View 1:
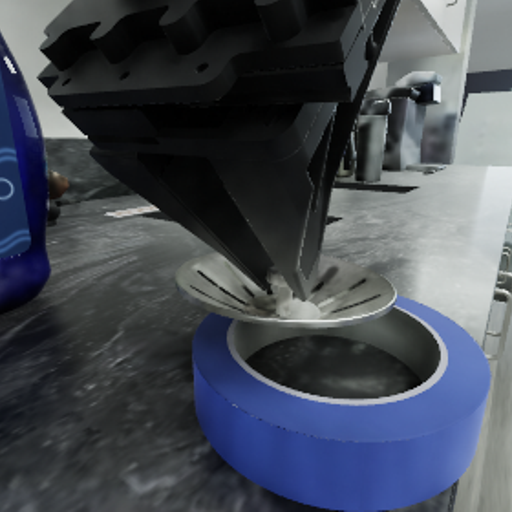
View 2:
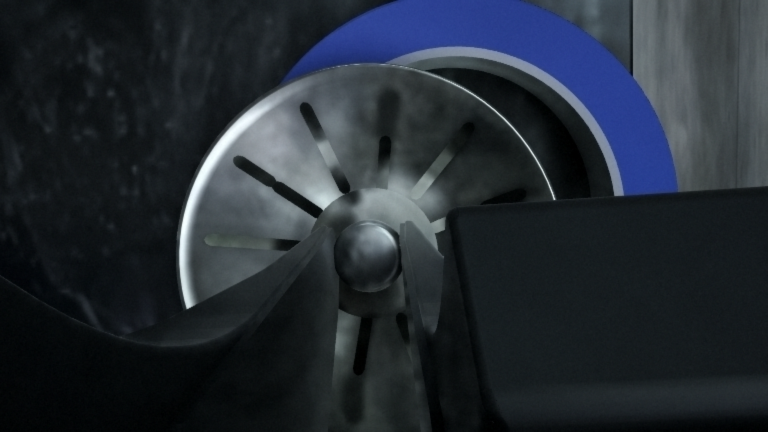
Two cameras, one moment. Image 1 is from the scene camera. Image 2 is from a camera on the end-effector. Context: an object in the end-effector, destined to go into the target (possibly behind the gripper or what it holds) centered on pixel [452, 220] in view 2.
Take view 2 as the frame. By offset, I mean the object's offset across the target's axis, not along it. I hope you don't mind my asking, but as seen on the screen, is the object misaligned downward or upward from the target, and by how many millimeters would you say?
Downward, 7.1 mm

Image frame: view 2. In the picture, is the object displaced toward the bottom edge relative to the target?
Yes

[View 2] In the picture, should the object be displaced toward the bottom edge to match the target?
No

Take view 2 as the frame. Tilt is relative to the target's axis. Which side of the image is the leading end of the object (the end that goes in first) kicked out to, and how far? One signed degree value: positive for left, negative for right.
2°

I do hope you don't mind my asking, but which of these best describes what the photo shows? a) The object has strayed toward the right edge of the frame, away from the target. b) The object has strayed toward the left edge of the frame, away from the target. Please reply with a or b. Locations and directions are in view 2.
b

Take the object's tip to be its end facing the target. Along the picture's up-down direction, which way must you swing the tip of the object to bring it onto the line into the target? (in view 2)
Upward
